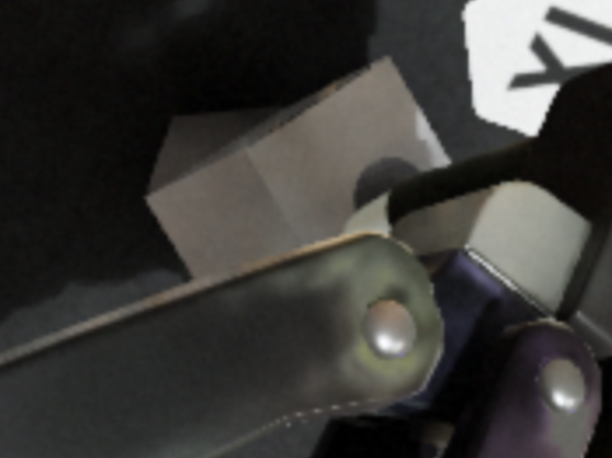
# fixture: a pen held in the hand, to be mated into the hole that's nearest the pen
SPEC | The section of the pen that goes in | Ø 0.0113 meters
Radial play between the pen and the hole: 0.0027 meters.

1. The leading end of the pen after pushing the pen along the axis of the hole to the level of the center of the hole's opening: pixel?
(346, 232)

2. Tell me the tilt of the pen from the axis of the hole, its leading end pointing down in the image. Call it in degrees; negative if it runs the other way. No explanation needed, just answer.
-1

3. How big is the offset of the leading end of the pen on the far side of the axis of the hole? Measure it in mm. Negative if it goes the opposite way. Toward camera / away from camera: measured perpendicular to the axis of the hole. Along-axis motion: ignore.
-11.3

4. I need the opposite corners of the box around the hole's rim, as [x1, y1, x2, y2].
[353, 156, 436, 254]

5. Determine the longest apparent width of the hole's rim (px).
100 px

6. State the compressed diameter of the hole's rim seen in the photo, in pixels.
80 px

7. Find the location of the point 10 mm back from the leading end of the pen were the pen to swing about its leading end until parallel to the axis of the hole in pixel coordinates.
(389, 218)

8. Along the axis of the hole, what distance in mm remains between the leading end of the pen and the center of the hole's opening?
1.9 mm

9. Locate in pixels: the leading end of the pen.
(353, 230)

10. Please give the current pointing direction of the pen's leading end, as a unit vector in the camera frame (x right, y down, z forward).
[-0.49, 0.16, 0.85]
